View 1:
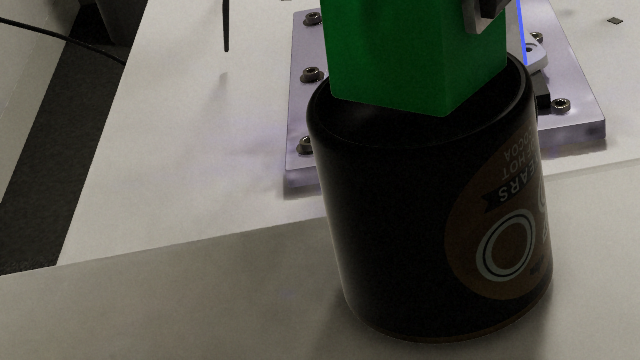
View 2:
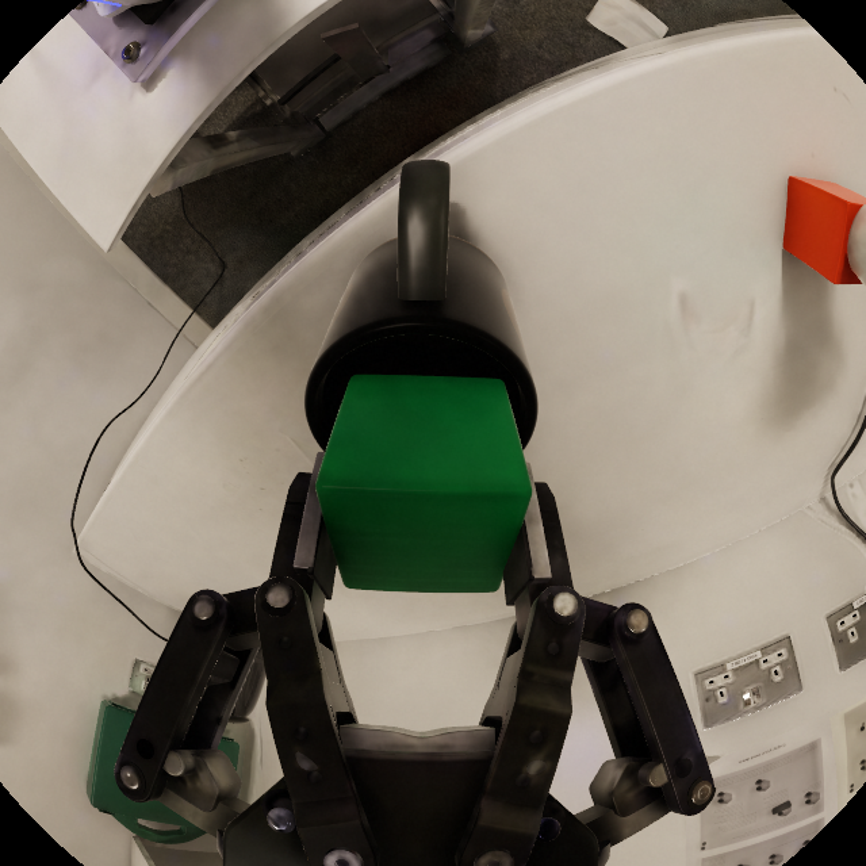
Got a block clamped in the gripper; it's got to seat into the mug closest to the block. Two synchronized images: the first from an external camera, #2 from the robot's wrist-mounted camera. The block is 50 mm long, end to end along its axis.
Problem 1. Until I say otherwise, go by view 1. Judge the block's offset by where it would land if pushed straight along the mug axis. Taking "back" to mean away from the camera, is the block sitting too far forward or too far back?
too far forward

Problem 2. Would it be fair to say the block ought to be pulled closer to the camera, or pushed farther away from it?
pushed

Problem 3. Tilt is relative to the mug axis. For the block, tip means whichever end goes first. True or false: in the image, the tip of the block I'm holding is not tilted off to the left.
False

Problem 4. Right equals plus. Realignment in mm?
-2.1 mm

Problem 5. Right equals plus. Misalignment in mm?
2.1 mm

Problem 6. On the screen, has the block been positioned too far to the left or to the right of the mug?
It has been positioned too far to the right.

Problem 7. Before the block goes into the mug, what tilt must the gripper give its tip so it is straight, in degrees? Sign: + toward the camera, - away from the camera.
-5°

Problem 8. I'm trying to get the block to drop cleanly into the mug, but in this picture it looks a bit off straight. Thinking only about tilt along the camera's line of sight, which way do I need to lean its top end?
Toward the camera

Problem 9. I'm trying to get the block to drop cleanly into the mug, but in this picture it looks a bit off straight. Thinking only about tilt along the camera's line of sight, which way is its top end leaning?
Away from the camera
